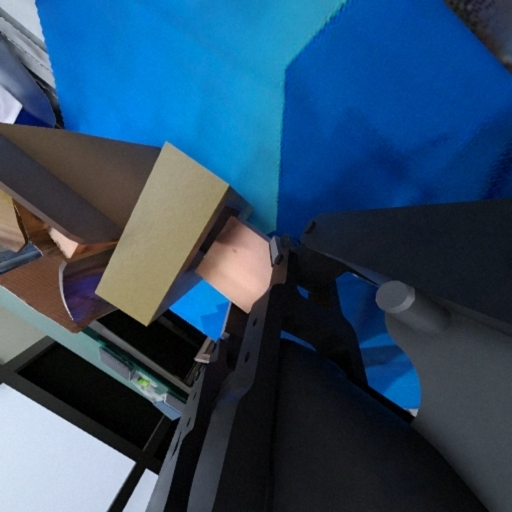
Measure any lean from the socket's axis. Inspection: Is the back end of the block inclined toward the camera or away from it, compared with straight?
The back end is inclined 5° toward the camera.
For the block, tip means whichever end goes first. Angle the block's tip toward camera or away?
toward
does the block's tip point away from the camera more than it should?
yes
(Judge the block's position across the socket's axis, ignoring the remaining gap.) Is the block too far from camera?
Yes
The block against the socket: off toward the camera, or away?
away
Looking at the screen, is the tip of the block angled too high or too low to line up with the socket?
Too high
